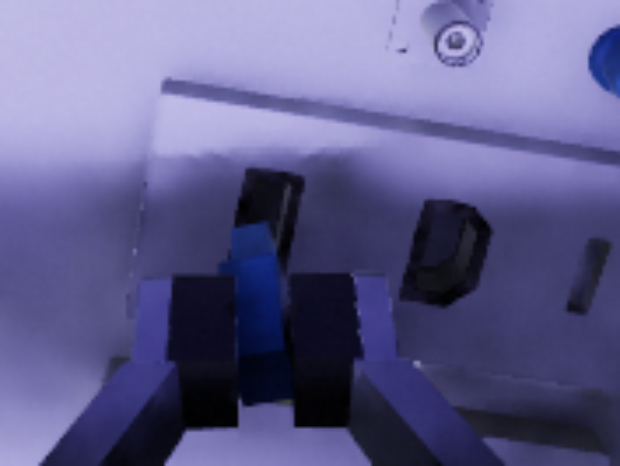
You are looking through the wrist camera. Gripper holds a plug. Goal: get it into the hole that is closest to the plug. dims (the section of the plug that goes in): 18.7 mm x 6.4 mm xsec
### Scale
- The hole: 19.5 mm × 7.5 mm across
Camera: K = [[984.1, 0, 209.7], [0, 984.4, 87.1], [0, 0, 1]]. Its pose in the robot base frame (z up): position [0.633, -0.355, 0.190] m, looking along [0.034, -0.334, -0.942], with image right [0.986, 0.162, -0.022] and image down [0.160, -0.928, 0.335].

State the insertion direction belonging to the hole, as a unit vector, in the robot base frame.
[0.00, 0.00, -1.00]
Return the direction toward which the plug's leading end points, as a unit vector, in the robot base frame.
[0.00, 0.12, -0.99]
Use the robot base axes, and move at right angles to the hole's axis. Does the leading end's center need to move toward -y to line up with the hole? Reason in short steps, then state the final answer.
Move to the right ≈ 1.0 mm, along [0.97, 0.23, 0.00]
Move further from the camera ≈ 4.1 mm, along [0.23, -0.97, 0.00]
y: 1.0 × 0.23 + 4.1 × -0.97 = -3.7 mm
Answer: Yes
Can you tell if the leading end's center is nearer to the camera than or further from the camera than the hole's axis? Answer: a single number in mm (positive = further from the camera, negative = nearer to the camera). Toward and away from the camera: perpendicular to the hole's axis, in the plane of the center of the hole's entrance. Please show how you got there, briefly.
Leading end at (262, 268), hole at (264, 225)
Gap along the axis ≈ 23.8 mm
Pushed straight in, it lands at (258, 206)
Its miss has a component of 18.8 px nearer to the camera
Scale that way ≈ 4.55 px/mm
Offset = 18.8 / 4.55 = 4.1 mm
Answer: -4.1
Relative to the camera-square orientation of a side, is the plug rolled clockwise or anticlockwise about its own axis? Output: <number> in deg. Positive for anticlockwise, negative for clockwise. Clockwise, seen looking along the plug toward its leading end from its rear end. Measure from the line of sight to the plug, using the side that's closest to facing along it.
+13
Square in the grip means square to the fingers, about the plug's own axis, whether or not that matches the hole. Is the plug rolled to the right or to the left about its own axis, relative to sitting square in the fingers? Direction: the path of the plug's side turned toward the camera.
Left
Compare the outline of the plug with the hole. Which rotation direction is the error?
Counterclockwise
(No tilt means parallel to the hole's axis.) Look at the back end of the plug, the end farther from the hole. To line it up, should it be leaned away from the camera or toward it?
Toward it
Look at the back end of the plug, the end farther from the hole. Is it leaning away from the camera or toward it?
Away
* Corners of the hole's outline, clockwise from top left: (254, 178), (292, 184), (274, 271), (237, 265)
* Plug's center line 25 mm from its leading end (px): (263, 369)
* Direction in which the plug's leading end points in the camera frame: [0.04, -0.45, 0.89]
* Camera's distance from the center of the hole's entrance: 19.7 cm
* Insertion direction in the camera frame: [0.02, -0.34, 0.94]
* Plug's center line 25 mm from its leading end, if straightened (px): (266, 353)
